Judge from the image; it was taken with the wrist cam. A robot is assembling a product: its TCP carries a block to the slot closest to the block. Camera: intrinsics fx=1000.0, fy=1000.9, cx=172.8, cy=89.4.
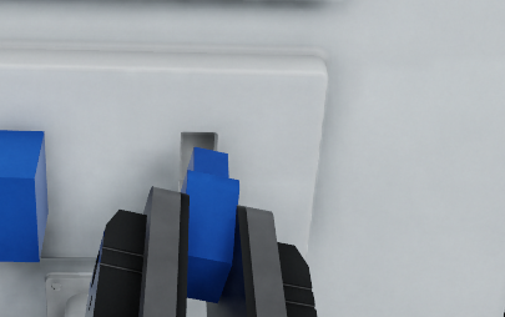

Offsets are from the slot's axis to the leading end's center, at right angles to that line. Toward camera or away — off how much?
5.0 mm toward the camera.
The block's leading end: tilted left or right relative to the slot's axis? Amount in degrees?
0.7° right
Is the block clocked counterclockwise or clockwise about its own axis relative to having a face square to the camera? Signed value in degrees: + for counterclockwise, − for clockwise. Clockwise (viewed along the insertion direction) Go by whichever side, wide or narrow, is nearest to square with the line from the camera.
-14.1
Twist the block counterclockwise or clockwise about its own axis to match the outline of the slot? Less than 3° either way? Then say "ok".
Counterclockwise
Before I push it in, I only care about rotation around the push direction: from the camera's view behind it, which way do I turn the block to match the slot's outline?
Counterclockwise
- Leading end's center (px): (199, 187)
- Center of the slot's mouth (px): (198, 171)
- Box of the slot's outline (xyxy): [179, 133, 217, 207]
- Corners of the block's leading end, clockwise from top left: (194, 146), (228, 153), (204, 225), (172, 219)
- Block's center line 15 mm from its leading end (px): (199, 238)
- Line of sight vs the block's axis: 38.2°
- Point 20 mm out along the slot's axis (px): (199, 234)
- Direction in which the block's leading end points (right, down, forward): [0.02, -0.54, 0.84]
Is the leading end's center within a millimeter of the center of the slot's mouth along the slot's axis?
No
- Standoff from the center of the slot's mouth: 11.9 mm
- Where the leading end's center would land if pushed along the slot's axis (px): (198, 151)
